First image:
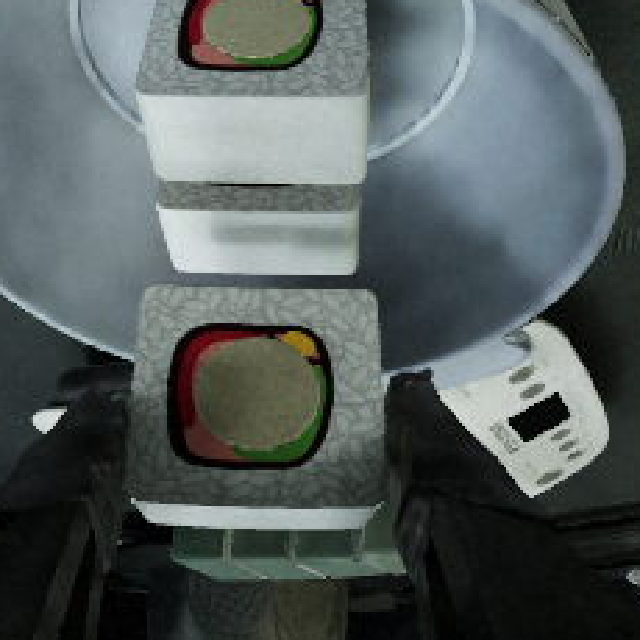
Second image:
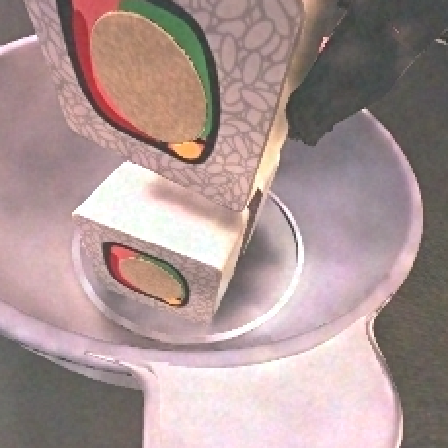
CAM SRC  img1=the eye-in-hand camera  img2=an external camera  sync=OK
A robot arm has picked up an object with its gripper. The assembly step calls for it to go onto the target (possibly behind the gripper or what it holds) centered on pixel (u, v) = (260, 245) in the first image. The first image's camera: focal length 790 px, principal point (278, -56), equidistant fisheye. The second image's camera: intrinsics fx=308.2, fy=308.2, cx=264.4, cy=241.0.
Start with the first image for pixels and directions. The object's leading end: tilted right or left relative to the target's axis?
Left
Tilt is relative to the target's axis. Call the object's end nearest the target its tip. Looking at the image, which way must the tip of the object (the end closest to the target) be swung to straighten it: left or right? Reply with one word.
right
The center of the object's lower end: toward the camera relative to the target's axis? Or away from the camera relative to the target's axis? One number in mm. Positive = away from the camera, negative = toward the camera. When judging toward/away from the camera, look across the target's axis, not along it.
-15.8
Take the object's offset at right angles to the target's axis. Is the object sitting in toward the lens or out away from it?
in
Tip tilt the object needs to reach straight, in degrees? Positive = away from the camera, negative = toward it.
+5°
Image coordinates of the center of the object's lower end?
(260, 204)
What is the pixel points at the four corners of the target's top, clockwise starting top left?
(158, 208), (356, 212), (355, 276), (176, 272)
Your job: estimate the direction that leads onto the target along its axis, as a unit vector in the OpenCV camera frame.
[0.06, -0.55, 0.83]
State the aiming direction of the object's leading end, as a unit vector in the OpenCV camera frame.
[0.01, -0.63, 0.78]
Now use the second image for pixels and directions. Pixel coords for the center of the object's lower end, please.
(200, 167)
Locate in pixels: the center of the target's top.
(169, 209)
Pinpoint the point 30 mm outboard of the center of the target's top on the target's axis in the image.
(166, 91)
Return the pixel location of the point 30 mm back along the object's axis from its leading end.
(210, 59)
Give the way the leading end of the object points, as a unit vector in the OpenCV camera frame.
[-0.24, 0.50, 0.83]
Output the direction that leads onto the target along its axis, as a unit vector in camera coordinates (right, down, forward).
[-0.22, 0.59, 0.77]
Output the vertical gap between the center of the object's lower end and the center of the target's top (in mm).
2.1 mm
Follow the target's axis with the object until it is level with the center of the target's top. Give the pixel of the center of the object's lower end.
(199, 173)
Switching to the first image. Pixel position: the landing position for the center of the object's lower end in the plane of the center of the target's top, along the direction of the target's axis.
(261, 195)
